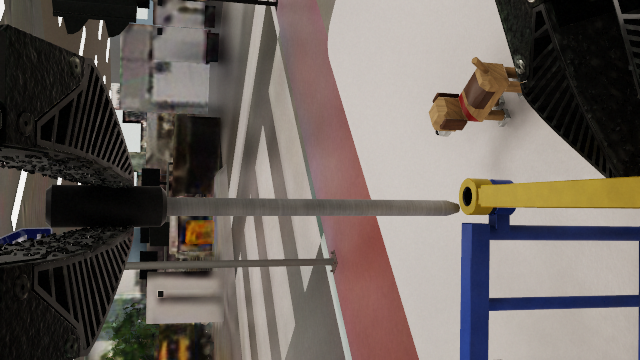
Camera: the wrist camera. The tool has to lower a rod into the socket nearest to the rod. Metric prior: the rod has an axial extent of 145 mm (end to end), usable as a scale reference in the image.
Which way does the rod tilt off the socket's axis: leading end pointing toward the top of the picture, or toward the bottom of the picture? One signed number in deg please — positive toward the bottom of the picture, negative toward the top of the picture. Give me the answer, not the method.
-1
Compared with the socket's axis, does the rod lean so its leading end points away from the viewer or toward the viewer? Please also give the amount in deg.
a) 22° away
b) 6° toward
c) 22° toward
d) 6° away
d
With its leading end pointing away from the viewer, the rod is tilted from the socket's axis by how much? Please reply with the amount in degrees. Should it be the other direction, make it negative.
6
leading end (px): [457, 208]
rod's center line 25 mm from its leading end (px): [399, 207]
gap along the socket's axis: 2.7 mm
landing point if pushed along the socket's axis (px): [463, 208]
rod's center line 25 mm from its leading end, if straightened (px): [396, 207]
